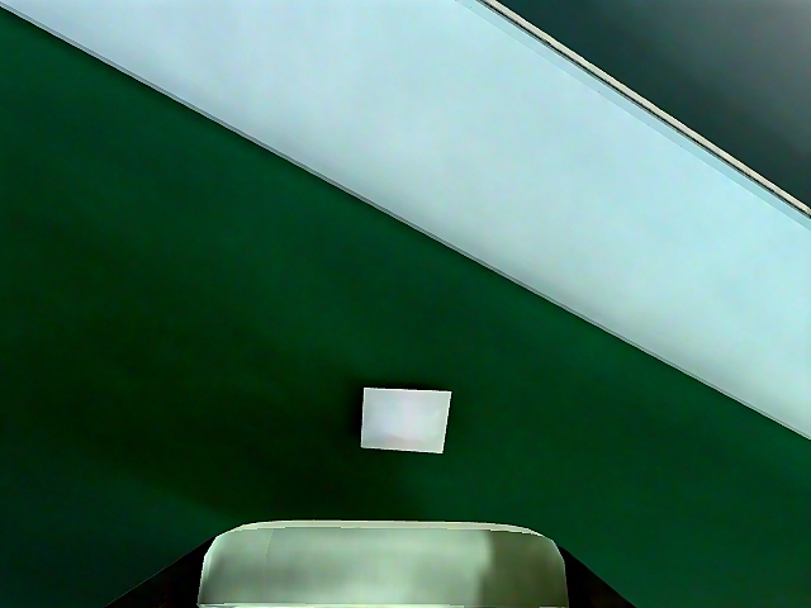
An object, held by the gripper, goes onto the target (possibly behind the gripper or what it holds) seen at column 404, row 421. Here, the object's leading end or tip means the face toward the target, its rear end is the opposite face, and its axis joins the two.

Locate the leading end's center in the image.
(385, 552)
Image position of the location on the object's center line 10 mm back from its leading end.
(384, 606)
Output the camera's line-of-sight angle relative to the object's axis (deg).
84.7°
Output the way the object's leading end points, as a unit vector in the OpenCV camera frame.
[0.01, -0.88, 0.47]
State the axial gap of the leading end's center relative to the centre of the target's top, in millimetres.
38.8 mm
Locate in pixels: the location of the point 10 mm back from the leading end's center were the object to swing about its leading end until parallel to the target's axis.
(381, 598)
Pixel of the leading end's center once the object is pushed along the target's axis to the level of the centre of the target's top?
(398, 420)
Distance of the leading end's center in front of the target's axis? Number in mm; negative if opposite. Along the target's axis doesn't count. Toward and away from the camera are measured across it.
0.2
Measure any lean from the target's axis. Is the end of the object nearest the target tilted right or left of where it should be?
left
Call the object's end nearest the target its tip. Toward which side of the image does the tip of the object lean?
Left
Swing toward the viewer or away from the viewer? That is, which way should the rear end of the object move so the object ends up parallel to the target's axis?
toward
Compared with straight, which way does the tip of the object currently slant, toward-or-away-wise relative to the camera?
Toward the camera
